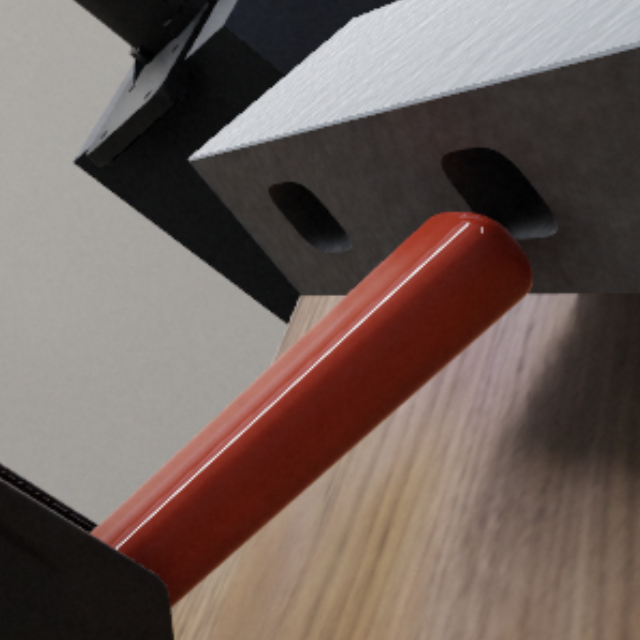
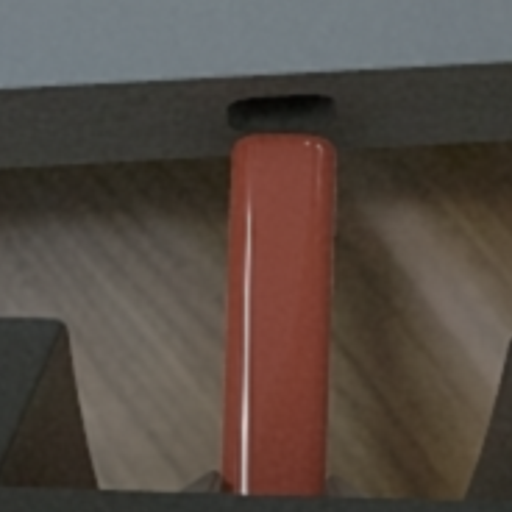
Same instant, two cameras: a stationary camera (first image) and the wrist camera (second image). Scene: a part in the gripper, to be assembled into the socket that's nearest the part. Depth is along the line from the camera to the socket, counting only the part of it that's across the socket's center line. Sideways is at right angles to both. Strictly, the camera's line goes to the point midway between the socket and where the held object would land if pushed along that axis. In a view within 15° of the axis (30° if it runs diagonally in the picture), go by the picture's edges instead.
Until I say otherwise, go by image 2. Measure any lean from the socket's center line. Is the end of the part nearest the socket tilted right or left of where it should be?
right
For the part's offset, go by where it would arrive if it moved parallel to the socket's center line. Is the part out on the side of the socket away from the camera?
Yes
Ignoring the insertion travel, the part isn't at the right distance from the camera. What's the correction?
Bring it closer to the camera.
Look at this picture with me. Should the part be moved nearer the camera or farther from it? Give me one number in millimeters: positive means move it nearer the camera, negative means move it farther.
+4.1 mm
